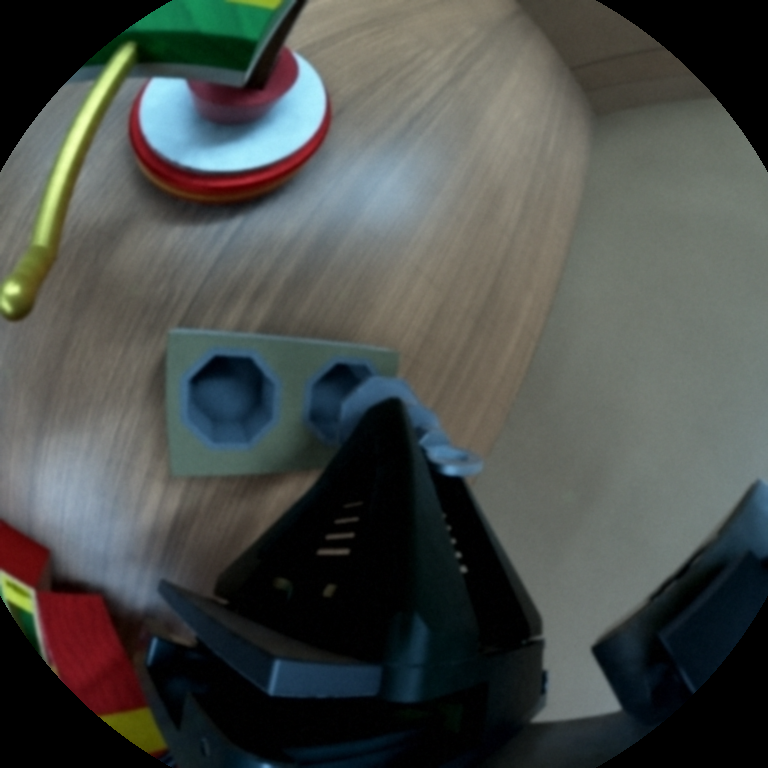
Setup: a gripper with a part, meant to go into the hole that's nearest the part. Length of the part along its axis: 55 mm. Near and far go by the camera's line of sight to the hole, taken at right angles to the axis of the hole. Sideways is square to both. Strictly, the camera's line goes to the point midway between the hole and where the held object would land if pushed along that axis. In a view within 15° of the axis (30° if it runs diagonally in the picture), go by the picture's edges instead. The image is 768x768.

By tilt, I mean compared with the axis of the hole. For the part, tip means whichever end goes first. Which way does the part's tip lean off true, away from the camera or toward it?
Away
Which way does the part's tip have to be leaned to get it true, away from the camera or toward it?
Toward
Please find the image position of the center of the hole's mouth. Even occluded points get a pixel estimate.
(346, 402)
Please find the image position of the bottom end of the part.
(378, 421)
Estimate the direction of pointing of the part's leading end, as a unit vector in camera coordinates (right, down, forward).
[-0.48, -0.14, 0.87]
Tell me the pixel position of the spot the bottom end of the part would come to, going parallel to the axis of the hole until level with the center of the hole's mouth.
(350, 404)
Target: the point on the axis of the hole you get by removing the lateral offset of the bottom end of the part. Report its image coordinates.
(375, 419)
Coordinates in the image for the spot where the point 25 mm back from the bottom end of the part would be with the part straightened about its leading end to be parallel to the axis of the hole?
(416, 443)
